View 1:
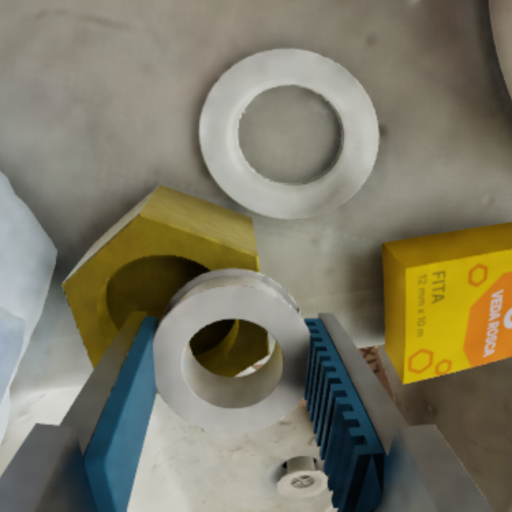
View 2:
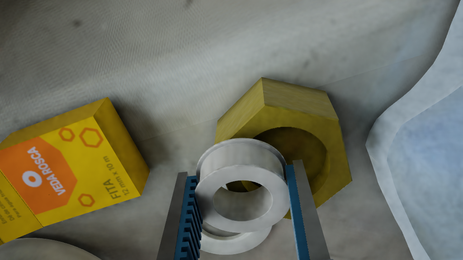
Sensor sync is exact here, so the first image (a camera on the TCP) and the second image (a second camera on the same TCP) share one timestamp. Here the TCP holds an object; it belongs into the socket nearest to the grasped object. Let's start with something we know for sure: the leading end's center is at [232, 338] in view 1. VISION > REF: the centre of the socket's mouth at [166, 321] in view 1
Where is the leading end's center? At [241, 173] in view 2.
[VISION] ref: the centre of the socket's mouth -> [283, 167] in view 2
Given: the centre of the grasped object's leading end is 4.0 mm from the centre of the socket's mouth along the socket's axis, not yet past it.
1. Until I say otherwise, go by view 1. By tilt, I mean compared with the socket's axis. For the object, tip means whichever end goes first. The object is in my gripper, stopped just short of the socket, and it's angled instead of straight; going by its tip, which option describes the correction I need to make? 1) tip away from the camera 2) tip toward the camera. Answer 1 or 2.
2

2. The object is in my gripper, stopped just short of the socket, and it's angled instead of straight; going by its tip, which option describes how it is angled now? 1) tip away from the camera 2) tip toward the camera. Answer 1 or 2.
1

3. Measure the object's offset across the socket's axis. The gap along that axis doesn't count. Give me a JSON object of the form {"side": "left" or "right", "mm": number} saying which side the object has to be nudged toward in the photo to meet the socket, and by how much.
{"side": "left", "mm": 17.3}
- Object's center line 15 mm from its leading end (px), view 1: [232, 365]
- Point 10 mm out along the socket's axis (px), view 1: [161, 343]
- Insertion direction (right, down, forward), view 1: [0.00, -0.50, 0.87]
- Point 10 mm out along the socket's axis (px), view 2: [286, 181]
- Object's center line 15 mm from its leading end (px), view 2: [242, 200]
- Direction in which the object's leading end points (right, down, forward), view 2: [0.00, -0.61, 0.79]
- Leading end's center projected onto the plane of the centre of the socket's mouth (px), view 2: [241, 167]
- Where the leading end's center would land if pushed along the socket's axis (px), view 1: [232, 329]
